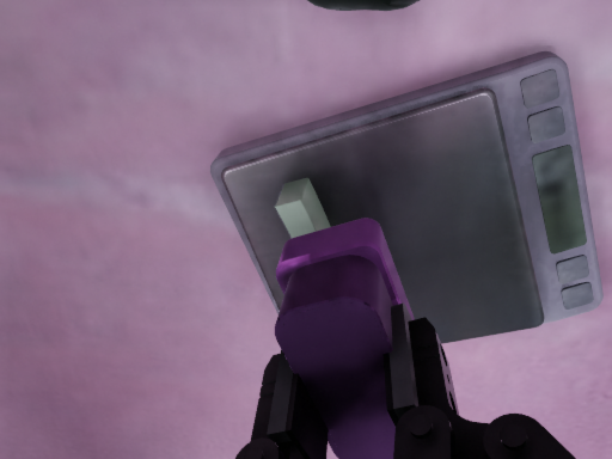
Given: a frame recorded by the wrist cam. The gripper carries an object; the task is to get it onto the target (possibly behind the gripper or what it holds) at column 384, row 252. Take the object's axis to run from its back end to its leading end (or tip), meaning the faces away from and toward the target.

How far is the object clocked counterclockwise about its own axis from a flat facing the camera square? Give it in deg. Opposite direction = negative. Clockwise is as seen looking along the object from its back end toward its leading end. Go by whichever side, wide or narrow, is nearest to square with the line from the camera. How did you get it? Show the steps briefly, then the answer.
Across its leading end, its midline runs from (315, 315) to (405, 294)
Square to the camera, that would run from (312, 300) to (407, 309)
So it's rolled about 23° counterclockwise
=> +23
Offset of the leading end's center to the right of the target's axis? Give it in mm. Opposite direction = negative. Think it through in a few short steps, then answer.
Leading end at (359, 305), target at (384, 252)
Gap along the axis ≈ 30.0 mm
Pushed straight on, it lands at (363, 258)
Its miss has a component of 20.9 px left
Scale that way ≈ 2.64 px/mm
Offset = 20.9 / 2.64 = 7.9 mm
=> -7.9
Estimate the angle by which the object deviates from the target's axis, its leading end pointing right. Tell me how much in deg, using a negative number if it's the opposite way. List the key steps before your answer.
Leading end at (359, 305)
30 mm back along its center line: (354, 366)
If it were straight, that would be at (354, 368)
The difference has a component of 0.0 px left
At about 3.49 px/mm, that's 0.0 / 3.49 = 0.0 mm
Its back end leans asin(0.0 / 30) = 0° that way
=> 0
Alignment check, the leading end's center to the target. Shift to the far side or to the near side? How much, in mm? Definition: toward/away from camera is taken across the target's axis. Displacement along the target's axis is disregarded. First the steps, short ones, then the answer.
Leading end at (359, 305), target at (384, 252)
Gap along the axis ≈ 30.0 mm
Pushed straight on, it lands at (363, 258)
Its miss has a component of 6.9 px to the far side
Scale that way ≈ 2.23 px/mm
Offset = 6.9 / 2.23 = 3.1 mm
=> near side, 3.1 mm
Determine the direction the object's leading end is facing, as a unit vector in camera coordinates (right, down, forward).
[0.13, -0.46, 0.88]
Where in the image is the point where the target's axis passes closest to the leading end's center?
(383, 299)
